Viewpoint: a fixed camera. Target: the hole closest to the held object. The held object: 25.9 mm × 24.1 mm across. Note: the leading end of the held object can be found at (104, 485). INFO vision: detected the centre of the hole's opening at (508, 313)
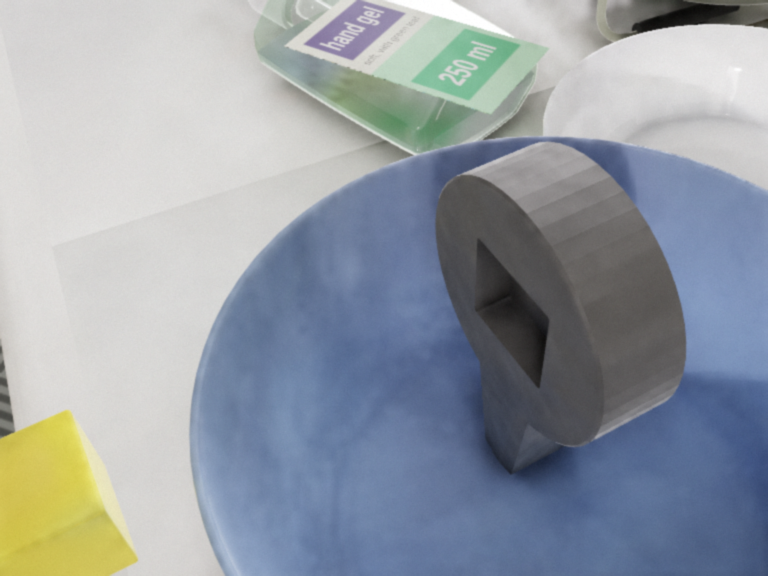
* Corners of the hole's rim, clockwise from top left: (477, 236), (549, 318), (539, 390), (474, 309)
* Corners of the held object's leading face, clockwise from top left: (68, 406), (104, 463), (140, 562), (105, 511)
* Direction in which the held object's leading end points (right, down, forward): [0.88, -0.39, 0.26]
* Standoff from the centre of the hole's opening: 96 mm
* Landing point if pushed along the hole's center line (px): (501, 299)
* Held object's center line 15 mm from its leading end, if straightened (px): (32, 519)
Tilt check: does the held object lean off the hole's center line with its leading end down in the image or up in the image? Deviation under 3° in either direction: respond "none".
none
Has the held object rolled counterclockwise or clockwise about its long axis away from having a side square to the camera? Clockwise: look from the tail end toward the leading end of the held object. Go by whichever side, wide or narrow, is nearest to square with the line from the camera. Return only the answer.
Counterclockwise
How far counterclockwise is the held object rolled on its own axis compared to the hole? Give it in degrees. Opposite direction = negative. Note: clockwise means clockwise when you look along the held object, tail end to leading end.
-1
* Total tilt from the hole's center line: 1°
